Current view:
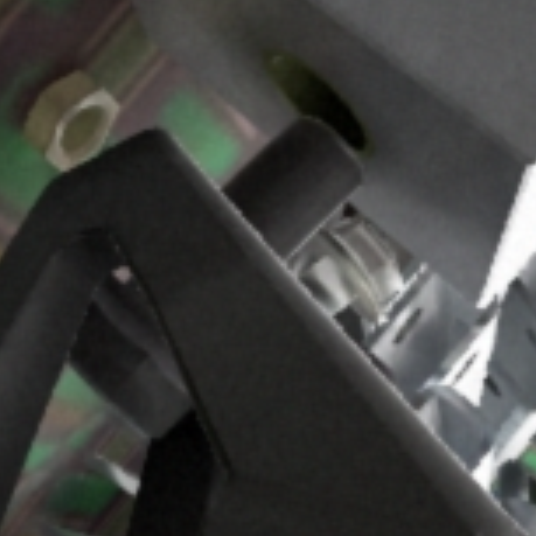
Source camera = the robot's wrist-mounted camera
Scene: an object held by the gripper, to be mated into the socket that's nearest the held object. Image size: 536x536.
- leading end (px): (336, 144)
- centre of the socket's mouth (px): (318, 104)
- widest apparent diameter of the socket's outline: 127 px
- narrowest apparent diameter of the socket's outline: 39 px
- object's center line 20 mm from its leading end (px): (202, 275)
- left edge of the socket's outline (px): (271, 59)
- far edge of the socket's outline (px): (305, 118)
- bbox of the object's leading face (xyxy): [302, 108, 370, 179]
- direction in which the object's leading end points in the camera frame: [0.70, -0.69, 0.18]
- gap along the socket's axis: 2 mm
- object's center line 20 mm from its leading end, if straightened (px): (207, 278)

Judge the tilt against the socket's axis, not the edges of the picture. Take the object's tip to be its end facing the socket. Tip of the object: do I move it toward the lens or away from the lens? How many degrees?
Away from the lens, 3.9°

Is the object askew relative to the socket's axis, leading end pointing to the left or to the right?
right

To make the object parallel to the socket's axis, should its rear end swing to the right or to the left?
right
